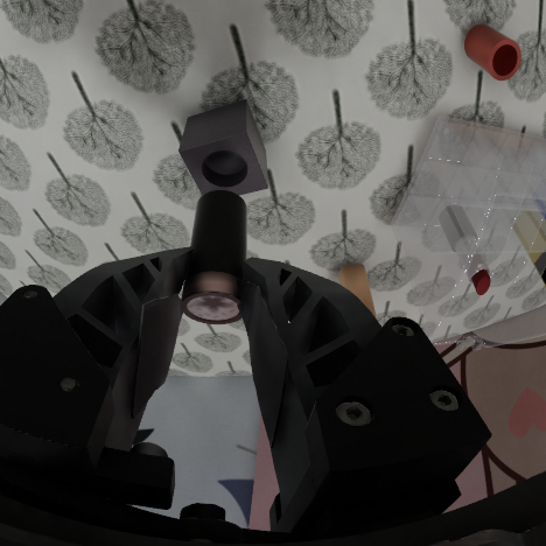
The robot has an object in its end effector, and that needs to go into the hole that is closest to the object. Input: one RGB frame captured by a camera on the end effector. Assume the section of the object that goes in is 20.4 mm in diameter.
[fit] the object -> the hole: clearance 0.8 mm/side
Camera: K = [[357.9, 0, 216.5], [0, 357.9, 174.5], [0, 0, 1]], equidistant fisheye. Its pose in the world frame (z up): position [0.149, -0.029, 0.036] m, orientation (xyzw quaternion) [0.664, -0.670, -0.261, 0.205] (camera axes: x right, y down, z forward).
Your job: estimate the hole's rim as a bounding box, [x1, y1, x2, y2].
[201, 150, 247, 187]
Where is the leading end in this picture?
(221, 208)
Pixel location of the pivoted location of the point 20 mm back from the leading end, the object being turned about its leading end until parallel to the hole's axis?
(218, 247)
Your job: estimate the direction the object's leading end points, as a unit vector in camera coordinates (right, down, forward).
[0.06, -0.63, 0.78]
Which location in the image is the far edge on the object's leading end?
(220, 226)
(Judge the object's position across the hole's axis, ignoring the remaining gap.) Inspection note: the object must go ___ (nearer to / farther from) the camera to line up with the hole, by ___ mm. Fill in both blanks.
Farther from, 4.6 mm
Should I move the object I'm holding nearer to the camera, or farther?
I should move it farther.
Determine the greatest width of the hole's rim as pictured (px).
46
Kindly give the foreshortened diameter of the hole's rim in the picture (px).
36
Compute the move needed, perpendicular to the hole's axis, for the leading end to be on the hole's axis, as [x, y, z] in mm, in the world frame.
[-4.5, 0.6, 0.0]
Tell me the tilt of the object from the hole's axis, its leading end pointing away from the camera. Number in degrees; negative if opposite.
0
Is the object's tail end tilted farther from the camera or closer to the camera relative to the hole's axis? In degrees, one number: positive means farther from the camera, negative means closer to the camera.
0
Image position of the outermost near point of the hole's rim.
(226, 150)
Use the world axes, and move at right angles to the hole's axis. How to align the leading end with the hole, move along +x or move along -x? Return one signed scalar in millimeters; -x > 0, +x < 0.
4.5
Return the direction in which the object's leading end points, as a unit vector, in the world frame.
[0.01, 0.01, -1.00]
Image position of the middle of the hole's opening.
(224, 169)
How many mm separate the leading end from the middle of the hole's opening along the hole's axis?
31.7 mm
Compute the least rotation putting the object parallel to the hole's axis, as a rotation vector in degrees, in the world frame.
[-1, 0, 0]
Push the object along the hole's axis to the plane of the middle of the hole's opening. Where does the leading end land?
(225, 161)
